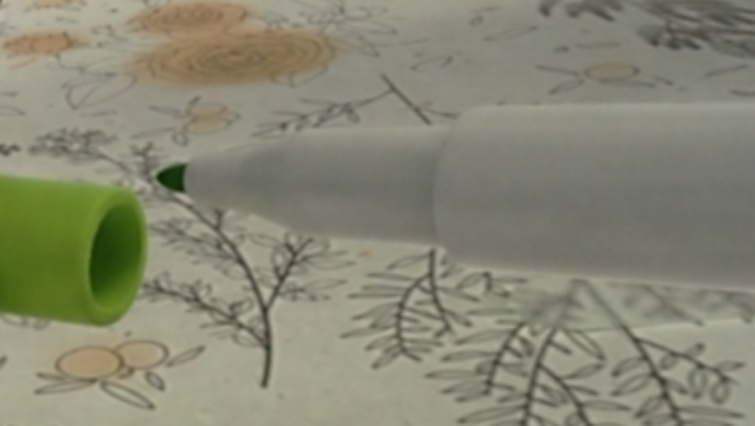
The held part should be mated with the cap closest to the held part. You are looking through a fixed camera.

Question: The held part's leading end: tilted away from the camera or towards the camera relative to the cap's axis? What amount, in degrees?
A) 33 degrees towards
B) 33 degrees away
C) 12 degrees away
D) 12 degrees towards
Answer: C

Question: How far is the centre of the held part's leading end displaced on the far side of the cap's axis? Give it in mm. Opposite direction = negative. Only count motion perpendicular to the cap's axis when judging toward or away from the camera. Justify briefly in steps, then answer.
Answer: Leading end at (156,177), cap at (115,257)
Gap along the axis ≈ 2.9 mm
Pushed straight in, it lands at (121,174)
Its miss has a component of 4.3 px towards the camera
Scale that way ≈ 5.79 px/mm
Offset = 4.3 / 5.79 = 0.7 mm
So: -0.7

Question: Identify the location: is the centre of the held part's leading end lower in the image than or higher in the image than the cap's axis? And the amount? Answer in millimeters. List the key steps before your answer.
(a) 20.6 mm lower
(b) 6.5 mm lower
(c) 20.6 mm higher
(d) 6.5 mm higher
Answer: Leading end at (156,177), cap at (115,257)
Gap along the axis ≈ 2.9 mm
Pushed straight in, it lands at (121,174)
Its miss has a component of 83.6 px up in the image
Scale that way ≈ 12.92 px/mm
Offset = 83.6 / 12.92 = 6.5 mm
So: d
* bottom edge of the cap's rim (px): (108,311)
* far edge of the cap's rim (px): (138,259)
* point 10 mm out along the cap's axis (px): (242,274)
